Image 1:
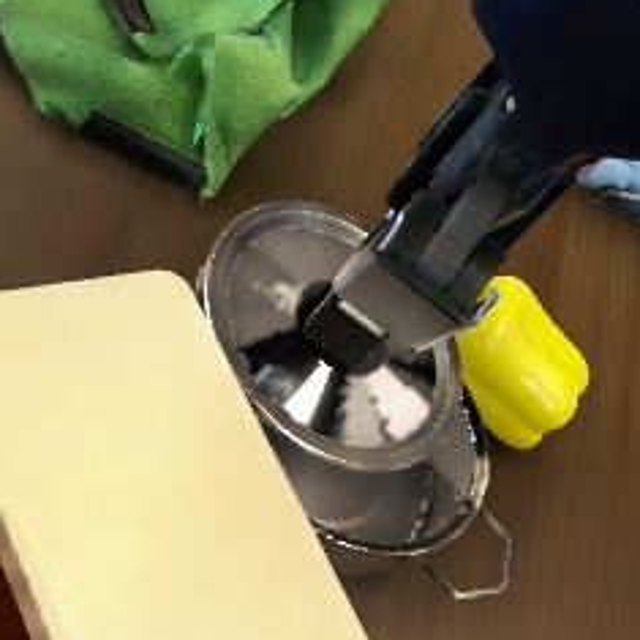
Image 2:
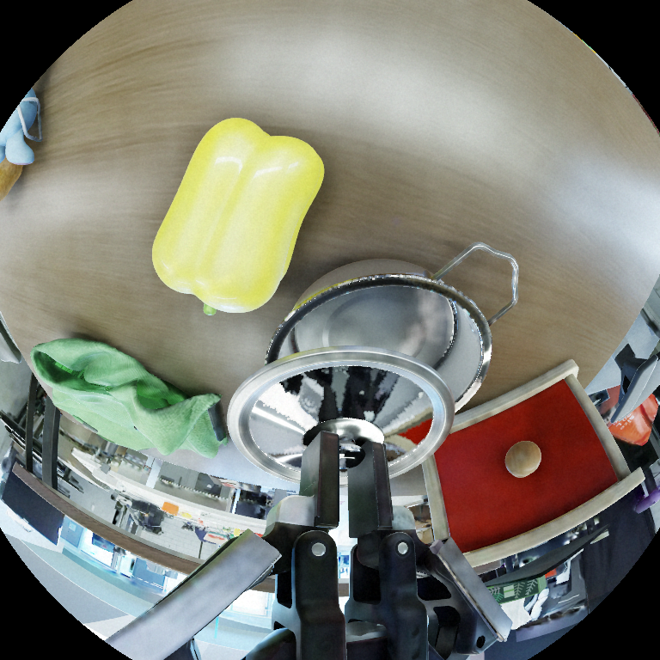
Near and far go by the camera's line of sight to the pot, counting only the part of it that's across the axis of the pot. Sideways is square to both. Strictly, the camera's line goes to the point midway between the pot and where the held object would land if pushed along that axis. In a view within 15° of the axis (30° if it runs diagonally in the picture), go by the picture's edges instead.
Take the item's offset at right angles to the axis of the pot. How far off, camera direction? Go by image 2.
15.3 mm too far from the camera.

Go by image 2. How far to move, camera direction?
15.3 mm toward the camera.

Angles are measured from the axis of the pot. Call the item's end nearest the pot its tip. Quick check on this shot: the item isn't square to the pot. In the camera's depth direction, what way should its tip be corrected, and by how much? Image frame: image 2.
Toward the camera, 5.1°

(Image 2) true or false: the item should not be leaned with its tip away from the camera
true

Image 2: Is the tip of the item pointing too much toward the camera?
No

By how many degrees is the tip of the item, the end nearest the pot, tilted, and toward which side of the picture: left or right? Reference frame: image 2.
3.3° to the left

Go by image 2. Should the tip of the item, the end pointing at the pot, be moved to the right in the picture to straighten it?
Yes

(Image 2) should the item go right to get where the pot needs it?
yes

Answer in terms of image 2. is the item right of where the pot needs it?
no
